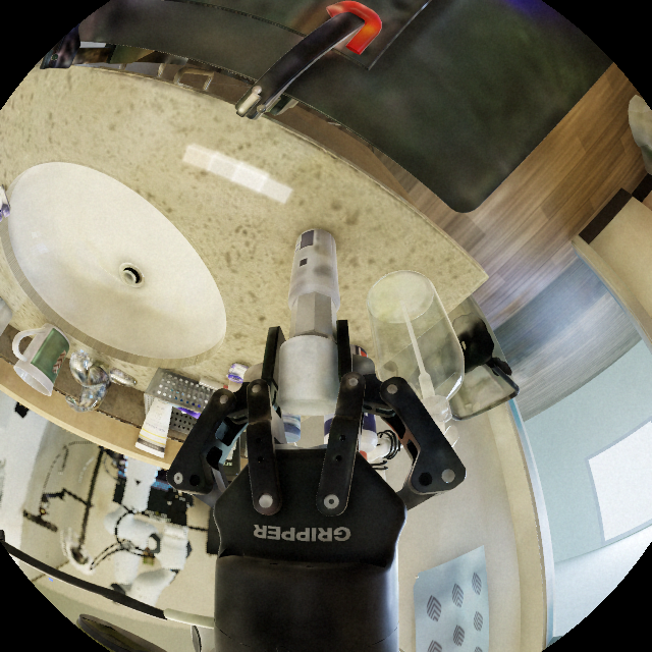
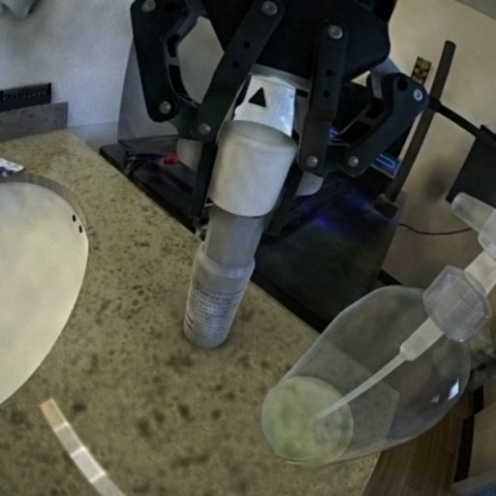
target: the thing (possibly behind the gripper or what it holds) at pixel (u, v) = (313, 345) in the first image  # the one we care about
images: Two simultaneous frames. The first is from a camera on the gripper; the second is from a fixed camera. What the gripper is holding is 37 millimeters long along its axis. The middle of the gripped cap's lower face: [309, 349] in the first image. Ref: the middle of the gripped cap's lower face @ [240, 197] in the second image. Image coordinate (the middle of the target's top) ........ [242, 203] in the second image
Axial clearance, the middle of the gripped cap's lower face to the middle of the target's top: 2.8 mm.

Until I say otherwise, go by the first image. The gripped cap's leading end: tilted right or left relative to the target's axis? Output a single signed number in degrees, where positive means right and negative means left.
-1
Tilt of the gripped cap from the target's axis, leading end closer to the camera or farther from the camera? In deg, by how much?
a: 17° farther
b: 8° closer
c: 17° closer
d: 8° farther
b
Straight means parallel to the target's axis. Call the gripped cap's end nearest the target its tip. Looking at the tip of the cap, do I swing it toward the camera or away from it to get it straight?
Away
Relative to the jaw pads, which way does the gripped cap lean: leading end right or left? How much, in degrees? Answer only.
1° right
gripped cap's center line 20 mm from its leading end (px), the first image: [309, 380]
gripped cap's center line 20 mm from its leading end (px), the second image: [250, 163]
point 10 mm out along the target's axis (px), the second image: [247, 186]
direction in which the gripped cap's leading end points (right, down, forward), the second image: [-0.26, 0.69, 0.68]
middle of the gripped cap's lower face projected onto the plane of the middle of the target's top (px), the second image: [238, 201]
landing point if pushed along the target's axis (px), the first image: [309, 345]
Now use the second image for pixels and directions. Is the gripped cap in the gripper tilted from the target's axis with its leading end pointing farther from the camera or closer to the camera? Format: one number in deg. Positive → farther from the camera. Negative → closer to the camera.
+8
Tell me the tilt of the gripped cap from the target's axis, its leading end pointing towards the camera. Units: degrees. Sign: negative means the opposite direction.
-8
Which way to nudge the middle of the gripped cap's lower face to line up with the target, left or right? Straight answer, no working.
right
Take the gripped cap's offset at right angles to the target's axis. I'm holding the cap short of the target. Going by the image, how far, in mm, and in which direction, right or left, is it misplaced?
2.1 mm, left
